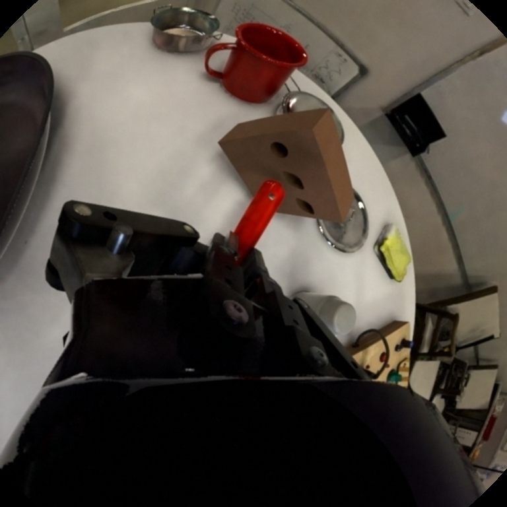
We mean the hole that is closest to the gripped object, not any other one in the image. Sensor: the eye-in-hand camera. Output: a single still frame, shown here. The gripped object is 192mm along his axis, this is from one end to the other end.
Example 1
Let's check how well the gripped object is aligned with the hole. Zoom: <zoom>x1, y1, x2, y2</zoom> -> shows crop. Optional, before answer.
<zoom>230, 140, 340, 250</zoom>
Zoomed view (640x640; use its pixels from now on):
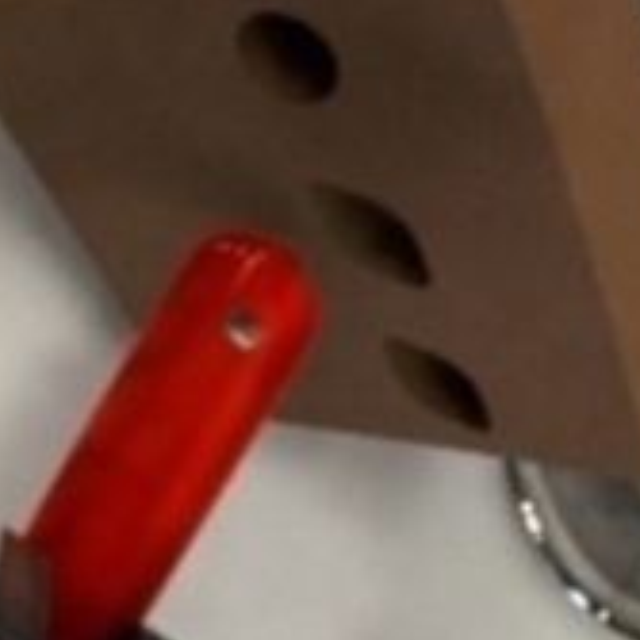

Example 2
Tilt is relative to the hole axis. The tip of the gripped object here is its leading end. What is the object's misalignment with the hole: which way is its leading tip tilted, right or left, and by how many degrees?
Left, 4 degrees

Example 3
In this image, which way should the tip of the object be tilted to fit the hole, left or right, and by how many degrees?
Right, 4 degrees

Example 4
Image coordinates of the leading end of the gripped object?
(279,251)

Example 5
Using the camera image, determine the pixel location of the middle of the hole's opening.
(370,235)

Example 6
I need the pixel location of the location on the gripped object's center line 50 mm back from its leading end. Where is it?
(94,558)

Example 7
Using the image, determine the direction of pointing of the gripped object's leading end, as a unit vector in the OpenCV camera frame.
[0.47, -0.83, 0.28]

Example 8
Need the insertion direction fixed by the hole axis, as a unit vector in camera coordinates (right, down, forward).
[0.52, -0.80, 0.30]

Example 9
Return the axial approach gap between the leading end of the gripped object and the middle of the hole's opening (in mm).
9.7 mm

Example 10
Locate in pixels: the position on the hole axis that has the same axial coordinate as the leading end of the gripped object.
(338,282)

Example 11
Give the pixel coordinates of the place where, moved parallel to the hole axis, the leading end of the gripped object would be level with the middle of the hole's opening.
(313,205)

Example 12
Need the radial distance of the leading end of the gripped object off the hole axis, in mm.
8.8 mm
